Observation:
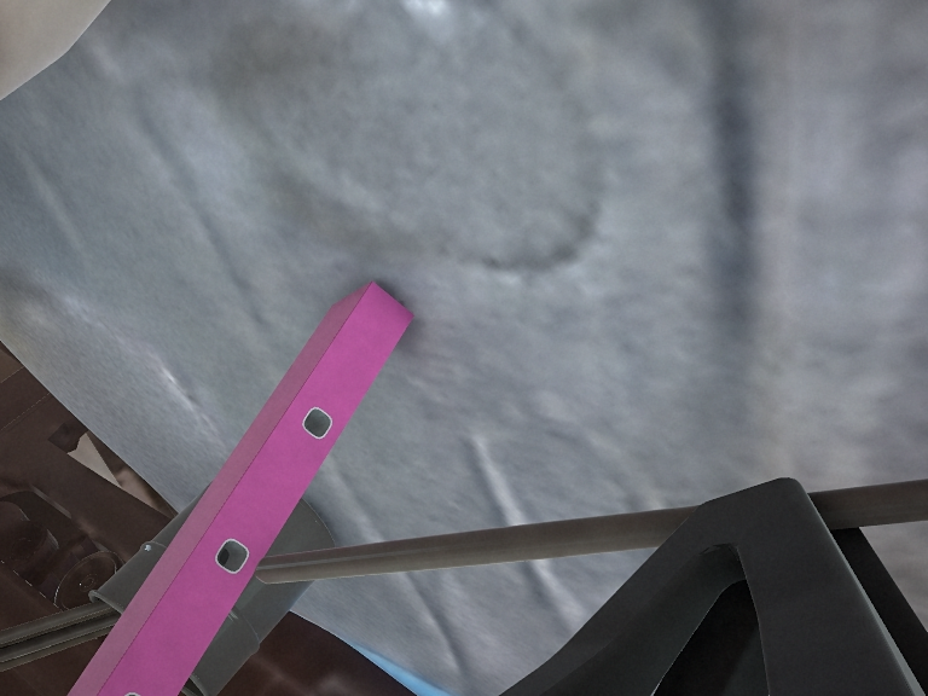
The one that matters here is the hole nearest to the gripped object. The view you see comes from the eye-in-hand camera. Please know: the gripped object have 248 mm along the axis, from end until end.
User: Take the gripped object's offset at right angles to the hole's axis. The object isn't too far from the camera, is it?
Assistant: No, it isn't.
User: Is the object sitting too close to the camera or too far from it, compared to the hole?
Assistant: Too close
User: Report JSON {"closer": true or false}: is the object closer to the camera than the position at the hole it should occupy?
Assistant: {"closer": true}
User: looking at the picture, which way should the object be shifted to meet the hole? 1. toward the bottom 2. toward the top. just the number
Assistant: 2
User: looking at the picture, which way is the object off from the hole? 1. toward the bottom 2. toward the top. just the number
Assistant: 1
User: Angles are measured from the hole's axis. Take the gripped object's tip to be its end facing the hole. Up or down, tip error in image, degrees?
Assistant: Down 2°
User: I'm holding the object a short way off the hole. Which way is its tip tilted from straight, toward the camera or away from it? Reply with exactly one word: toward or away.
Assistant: toward
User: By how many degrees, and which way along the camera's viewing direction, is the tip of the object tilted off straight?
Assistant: 8° toward the camera
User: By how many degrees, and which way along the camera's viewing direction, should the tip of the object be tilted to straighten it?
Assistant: 8° away from the camera
